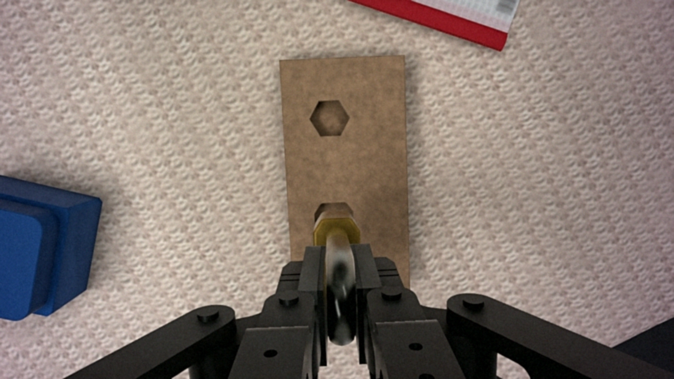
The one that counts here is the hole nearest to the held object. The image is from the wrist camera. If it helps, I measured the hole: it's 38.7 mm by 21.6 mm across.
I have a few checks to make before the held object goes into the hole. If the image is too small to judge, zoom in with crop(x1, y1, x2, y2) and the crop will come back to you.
crop(190, 79, 490, 379)
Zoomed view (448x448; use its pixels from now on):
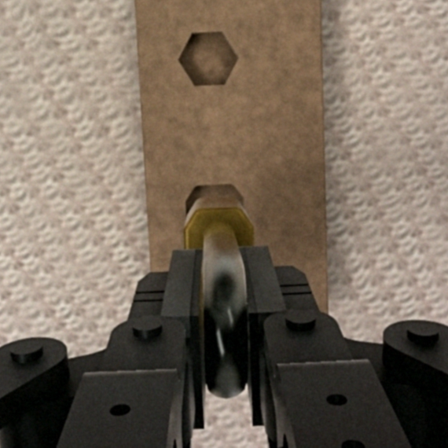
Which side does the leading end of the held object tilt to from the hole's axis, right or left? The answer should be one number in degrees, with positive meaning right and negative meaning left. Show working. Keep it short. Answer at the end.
Leading end at (218, 255)
50 mm back along its center line: (221, 291)
If it were straight, that would be at (224, 311)
The difference has a component of 2.4 px left
At about 4.3 px/mm, that's 2.4 / 4.3 = 0.6 mm
Its back end leans asin(0.6 / 50) = 1° that way, so its leading end points right
So: 1
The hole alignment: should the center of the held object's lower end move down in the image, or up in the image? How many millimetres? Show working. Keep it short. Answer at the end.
Leading end at (218, 255), hole at (216, 236)
Gap along the axis ≈ 42.9 mm
Pushed straight in, it lands at (214, 224)
Its miss has a component of 12.2 px up in the image
Scale that way ≈ 2.68 px/mm
Offset = 12.2 / 2.68 = 4.6 mm
So: down, 4.6 mm
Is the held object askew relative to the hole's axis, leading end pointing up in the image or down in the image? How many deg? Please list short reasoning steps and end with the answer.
Leading end at (218, 255)
50 mm back along its center line: (221, 291)
If it were straight, that would be at (224, 311)
The difference has a component of 19.8 px up in the image
At about 4.15 px/mm, that's 19.8 / 4.15 = 4.8 mm
Its back end leans asin(4.8 / 50) = 6° that way, so its leading end points down in the image
So: down, 6°
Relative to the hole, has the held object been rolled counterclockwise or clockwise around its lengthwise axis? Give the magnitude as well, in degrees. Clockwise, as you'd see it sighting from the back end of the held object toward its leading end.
clockwise, 1°
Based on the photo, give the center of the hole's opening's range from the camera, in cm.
25.7 cm
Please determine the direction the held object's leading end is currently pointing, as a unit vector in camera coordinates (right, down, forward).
[-0.02, -0.04, 1.00]
